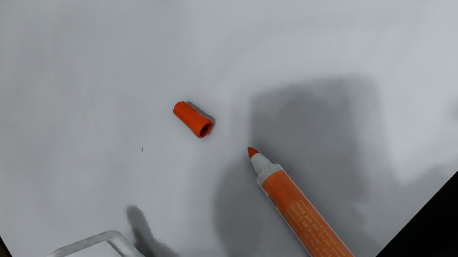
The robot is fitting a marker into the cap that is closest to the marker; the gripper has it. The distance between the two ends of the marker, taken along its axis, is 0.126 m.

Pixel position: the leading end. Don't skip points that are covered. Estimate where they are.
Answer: (248, 147)
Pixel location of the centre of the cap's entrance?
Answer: (205, 129)
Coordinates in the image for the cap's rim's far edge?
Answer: (208, 132)
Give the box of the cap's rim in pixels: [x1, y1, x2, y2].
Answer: [199, 123, 211, 136]
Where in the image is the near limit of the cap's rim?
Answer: (202, 127)
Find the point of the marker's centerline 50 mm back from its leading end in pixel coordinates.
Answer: (299, 213)
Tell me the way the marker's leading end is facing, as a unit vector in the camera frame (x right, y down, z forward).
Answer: [-0.49, -0.65, 0.58]
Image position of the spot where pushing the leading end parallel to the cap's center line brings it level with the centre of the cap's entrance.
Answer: (213, 119)
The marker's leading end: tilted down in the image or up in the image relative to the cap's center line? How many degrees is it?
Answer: up, 12.3°
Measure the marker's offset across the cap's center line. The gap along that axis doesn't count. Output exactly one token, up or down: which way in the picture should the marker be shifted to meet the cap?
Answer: down
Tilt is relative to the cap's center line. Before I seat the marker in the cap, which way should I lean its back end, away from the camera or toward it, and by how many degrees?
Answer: Away from the camera, by 13.8 degrees.
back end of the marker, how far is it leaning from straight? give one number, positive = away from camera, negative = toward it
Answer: -13.8°
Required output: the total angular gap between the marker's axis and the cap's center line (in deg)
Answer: 18.4°
